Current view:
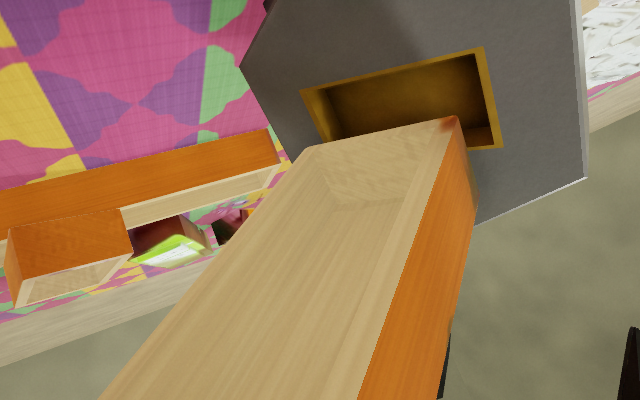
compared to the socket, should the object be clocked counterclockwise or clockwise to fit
clockwise
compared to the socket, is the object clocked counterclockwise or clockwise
counterclockwise
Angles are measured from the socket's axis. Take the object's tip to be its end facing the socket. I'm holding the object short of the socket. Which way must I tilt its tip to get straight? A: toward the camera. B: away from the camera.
A
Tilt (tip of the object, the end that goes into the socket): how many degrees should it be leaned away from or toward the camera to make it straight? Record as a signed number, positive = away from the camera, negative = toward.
-5°
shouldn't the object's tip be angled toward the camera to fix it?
yes
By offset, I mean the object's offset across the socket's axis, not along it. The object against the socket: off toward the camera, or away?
away
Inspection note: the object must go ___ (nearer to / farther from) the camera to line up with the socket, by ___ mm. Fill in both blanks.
Nearer to, 21.9 mm
